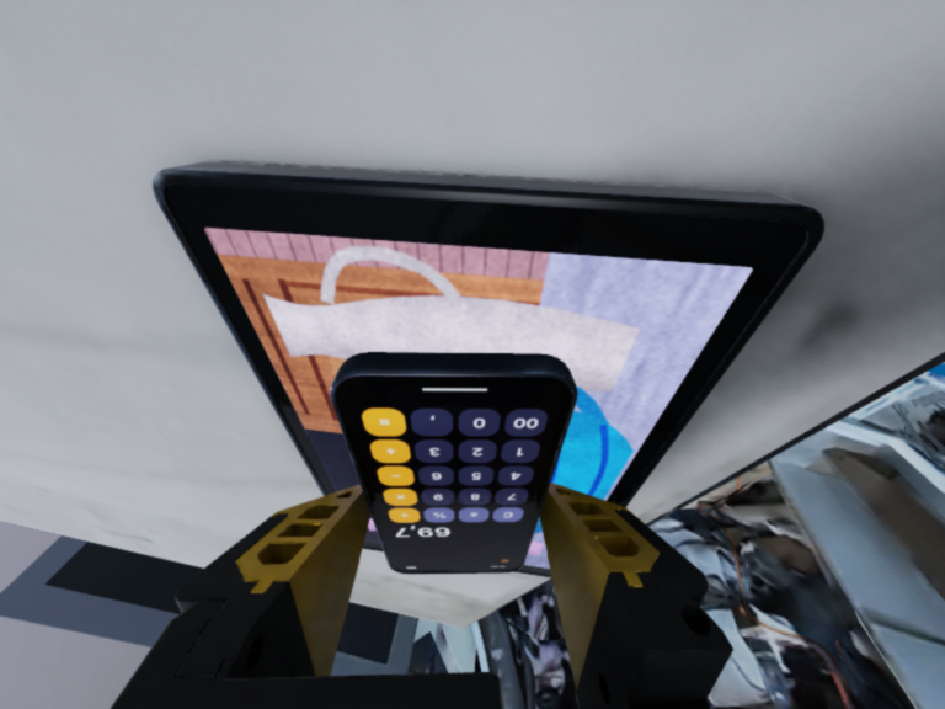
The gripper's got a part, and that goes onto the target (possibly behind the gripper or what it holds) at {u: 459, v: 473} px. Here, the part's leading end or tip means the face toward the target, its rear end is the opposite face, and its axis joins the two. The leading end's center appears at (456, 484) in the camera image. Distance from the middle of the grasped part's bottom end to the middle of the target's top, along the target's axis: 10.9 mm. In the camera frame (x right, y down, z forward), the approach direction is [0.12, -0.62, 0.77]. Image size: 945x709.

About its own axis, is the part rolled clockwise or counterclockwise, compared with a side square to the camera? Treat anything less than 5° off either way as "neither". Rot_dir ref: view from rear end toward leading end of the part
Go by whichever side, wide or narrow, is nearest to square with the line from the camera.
neither
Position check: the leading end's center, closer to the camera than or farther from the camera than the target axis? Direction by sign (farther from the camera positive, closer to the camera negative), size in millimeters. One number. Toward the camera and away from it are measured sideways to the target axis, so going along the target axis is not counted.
-10
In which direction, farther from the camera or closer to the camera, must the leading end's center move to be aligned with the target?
Farther
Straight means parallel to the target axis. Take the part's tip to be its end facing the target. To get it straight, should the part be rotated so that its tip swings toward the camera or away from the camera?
Toward the camera
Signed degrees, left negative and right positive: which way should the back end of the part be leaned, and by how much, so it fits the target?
-8°
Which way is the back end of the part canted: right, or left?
It's canted right.
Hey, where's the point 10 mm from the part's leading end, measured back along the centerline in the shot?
(456, 506)
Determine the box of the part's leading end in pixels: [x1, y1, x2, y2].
[333, 349, 575, 553]
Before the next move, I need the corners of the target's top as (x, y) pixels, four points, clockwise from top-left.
(134, 165), (851, 206), (572, 580), (351, 546)
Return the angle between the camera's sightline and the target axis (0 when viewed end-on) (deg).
61
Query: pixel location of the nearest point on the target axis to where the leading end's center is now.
(455, 494)
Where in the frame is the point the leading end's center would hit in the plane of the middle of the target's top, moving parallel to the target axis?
(460, 462)
